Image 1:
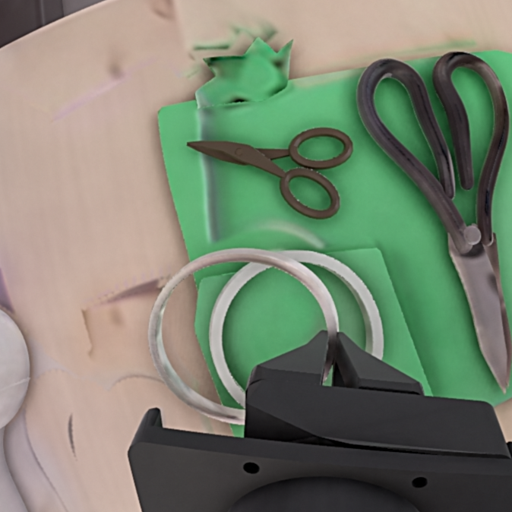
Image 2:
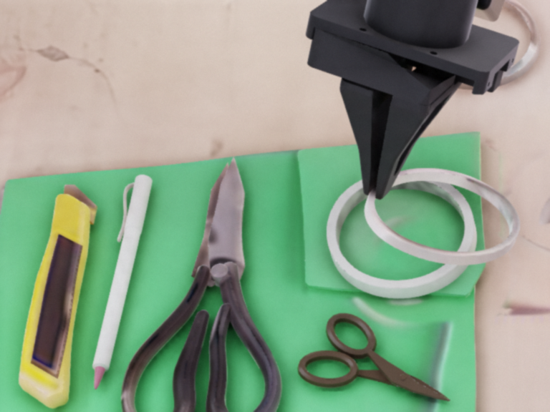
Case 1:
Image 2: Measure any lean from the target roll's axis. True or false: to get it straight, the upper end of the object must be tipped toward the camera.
True

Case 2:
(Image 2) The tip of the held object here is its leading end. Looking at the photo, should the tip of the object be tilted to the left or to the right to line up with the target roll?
To the right.

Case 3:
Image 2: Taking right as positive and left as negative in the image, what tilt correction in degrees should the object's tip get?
15°

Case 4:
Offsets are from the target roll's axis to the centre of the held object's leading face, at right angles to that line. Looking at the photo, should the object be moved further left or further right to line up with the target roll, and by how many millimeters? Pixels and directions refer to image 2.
Further left, 24 mm

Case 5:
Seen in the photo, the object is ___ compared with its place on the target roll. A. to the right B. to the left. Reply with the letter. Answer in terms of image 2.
A

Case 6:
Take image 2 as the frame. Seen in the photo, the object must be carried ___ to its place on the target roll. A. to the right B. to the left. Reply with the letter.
B

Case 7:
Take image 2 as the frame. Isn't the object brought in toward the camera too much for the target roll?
Yes
